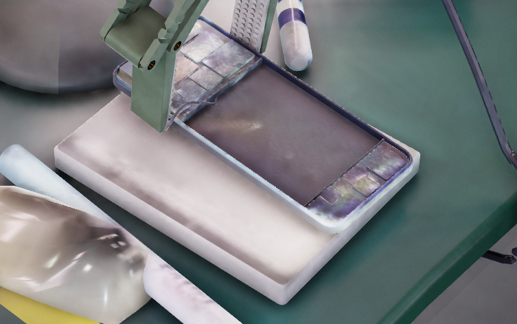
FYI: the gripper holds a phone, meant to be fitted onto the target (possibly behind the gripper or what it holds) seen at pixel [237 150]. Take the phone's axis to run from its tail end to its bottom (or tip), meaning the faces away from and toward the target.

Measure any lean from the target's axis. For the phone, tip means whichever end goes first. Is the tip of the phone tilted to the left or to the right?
The tip is tilted to the left.

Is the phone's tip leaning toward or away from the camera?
It's leaning away from the camera.

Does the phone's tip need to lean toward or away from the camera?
It needs to lean toward the camera.

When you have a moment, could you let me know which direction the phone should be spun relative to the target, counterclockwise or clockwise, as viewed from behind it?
Counterclockwise

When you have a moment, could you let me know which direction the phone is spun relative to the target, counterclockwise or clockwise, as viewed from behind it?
Clockwise

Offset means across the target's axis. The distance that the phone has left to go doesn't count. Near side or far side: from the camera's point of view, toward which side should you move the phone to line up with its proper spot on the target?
Near side
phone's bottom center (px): [260, 123]
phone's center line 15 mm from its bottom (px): [261, 104]
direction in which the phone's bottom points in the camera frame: [-0.06, 0.67, 0.74]
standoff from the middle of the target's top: 5.7 mm
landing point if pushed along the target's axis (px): [260, 130]
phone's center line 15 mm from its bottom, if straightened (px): [261, 104]
